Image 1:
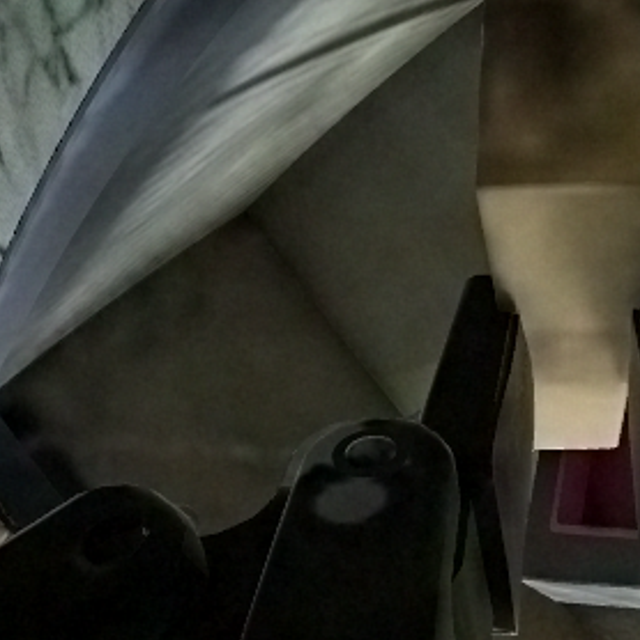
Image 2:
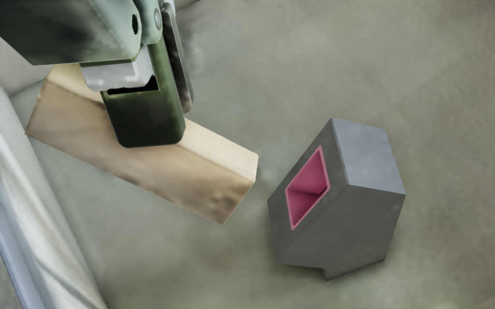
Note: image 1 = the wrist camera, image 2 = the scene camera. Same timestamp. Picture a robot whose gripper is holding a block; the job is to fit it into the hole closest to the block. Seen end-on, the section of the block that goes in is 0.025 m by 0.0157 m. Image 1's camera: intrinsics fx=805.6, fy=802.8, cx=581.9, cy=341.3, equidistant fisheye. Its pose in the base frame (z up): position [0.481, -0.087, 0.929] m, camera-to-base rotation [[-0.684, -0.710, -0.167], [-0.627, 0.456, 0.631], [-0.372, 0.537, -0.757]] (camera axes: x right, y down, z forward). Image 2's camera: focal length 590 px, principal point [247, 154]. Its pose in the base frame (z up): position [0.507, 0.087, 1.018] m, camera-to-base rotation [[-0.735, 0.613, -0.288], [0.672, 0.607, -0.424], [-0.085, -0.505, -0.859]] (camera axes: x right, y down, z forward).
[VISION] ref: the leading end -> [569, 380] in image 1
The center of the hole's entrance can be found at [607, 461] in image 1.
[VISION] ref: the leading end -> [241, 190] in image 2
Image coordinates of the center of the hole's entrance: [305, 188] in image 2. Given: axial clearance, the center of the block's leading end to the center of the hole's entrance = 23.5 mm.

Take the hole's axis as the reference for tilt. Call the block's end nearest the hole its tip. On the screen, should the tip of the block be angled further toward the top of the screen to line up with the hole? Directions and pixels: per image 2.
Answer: Yes
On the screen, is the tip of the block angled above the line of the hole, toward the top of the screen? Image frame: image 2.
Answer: No
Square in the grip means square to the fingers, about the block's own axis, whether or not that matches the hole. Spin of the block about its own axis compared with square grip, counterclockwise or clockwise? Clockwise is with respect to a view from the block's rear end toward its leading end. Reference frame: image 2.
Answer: counterclockwise
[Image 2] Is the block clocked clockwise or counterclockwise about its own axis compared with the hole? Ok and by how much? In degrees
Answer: counterclockwise, 9 degrees
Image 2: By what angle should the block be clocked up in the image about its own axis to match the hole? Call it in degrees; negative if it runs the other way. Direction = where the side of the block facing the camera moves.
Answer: -9
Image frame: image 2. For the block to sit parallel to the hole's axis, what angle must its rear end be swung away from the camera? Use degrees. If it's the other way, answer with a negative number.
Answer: -8
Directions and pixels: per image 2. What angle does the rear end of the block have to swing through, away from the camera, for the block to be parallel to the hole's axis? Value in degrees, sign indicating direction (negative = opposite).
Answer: -8
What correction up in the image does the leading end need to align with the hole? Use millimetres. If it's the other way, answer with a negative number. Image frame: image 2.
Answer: 4
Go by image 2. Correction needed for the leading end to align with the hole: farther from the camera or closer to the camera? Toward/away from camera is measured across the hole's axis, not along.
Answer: closer
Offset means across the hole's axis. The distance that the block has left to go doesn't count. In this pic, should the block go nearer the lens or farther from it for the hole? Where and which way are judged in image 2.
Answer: Nearer
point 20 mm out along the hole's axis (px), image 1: [575, 421]
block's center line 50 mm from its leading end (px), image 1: [556, 222]
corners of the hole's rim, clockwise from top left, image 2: [318, 149], [327, 187], [293, 226], [286, 189]
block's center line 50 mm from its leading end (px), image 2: [111, 129]
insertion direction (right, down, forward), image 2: [0.91, 0.17, 0.37]
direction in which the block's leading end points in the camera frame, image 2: [0.88, 0.43, 0.23]
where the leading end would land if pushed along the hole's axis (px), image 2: [298, 199]
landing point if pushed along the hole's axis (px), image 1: [606, 432]
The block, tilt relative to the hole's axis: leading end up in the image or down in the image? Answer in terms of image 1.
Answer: up
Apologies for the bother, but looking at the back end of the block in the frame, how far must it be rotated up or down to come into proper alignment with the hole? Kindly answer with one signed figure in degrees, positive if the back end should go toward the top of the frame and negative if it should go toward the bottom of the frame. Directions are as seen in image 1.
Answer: +6°
